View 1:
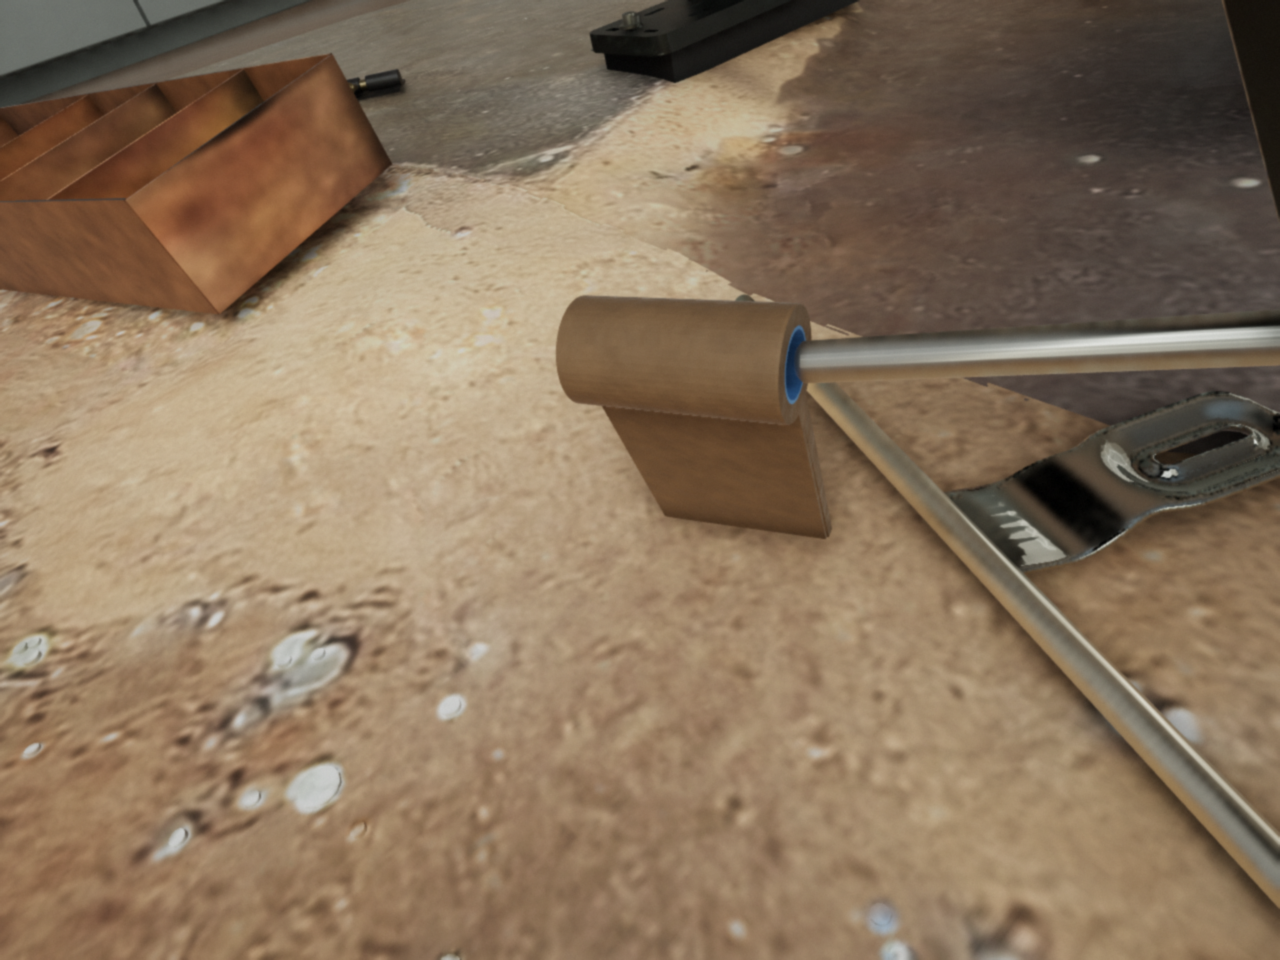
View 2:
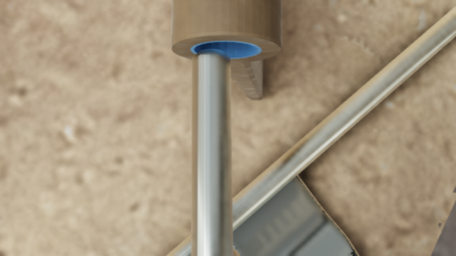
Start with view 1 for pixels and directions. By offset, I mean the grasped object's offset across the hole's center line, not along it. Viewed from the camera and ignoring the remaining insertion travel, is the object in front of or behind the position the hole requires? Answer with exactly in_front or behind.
in_front

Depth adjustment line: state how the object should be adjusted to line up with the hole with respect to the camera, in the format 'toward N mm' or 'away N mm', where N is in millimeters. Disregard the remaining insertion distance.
away 4.3 mm

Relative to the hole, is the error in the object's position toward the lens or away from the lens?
Toward the lens

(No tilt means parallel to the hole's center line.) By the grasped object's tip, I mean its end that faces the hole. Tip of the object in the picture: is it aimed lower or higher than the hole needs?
lower

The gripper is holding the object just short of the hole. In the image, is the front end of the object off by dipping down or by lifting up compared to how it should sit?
down

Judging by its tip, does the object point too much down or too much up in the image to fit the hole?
down

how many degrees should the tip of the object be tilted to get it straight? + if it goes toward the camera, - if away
+4°

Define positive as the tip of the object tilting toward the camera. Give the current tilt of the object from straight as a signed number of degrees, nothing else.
-4
